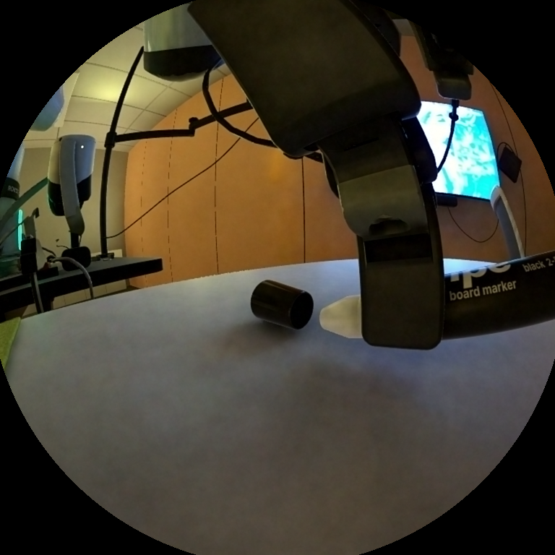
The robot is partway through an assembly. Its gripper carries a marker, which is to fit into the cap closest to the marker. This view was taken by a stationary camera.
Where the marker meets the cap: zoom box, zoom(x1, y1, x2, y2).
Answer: zoom(260, 250, 380, 370)
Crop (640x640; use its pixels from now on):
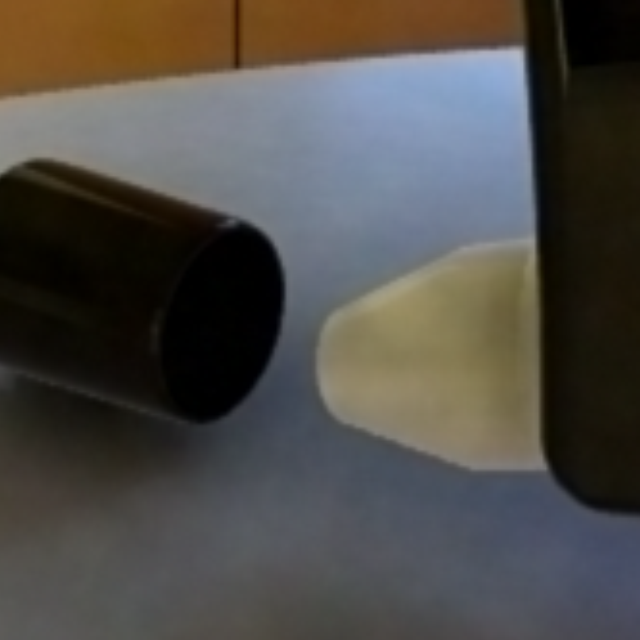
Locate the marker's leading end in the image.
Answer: (348, 364)
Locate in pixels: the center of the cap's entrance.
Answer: (225, 325)
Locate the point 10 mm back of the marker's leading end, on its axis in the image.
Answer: (478, 357)
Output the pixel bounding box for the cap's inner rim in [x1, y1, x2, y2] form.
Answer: [162, 232, 280, 414]
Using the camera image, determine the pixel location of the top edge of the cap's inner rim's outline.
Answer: (253, 234)
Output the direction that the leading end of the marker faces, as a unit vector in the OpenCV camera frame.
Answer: [-0.70, 0.16, 0.69]
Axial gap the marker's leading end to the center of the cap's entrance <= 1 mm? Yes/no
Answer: no
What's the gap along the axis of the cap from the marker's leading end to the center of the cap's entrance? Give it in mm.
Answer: 12 mm
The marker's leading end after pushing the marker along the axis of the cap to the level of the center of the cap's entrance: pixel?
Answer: (210, 322)
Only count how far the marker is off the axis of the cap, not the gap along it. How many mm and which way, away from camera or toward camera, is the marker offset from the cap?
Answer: 2 mm toward the camera.
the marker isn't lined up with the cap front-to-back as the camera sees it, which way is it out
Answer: forward, toward the camera
